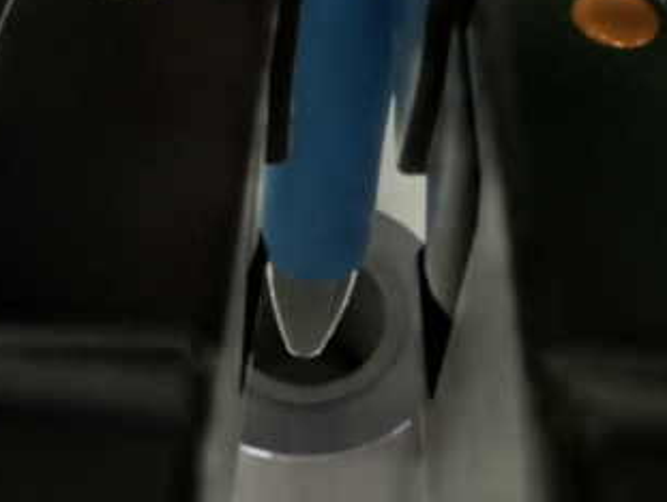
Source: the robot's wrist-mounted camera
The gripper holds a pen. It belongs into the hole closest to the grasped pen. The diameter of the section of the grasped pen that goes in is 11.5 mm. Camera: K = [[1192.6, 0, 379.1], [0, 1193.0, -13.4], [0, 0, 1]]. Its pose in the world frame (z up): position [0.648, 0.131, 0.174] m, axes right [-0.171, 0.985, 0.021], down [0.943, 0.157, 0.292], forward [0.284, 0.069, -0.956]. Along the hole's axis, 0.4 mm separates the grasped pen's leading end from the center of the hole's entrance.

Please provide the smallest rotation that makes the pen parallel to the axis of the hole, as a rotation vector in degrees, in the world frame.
[0, 8, 3]

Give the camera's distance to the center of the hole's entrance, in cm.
13.7 cm

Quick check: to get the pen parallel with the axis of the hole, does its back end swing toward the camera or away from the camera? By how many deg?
8.2° toward

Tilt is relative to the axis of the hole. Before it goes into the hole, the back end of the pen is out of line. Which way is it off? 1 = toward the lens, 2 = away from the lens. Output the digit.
2

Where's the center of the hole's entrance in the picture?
[307, 313]

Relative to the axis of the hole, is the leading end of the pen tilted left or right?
left

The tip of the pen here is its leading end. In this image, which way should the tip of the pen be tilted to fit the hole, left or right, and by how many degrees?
Right, 4.0 degrees

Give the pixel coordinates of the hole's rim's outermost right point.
[386, 312]

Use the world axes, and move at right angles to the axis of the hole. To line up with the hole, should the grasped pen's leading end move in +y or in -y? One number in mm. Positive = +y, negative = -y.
0

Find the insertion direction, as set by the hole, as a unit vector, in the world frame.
[0.90, 0.12, -0.42]

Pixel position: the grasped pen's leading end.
[304, 343]

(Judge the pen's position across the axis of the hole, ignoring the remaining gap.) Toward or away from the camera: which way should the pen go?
Away from the camera

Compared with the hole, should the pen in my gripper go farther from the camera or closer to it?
It should go farther from the camera.

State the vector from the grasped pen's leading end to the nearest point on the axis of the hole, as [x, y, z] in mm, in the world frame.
[-1.7, 0.0, -3.6]

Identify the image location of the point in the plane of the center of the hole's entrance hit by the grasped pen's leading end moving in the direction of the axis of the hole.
[304, 345]
